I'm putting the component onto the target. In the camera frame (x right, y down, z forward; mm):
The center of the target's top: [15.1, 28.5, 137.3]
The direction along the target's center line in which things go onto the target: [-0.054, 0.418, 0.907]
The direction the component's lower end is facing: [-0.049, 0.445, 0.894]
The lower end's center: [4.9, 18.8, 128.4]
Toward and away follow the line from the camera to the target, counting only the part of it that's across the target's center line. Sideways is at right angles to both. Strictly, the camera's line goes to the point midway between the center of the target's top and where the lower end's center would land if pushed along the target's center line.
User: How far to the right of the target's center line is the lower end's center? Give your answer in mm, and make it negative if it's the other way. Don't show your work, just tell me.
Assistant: -12.1

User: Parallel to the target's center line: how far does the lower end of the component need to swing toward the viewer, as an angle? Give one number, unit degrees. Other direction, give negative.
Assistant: -1

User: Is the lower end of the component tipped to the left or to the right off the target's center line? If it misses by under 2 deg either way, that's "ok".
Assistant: ok
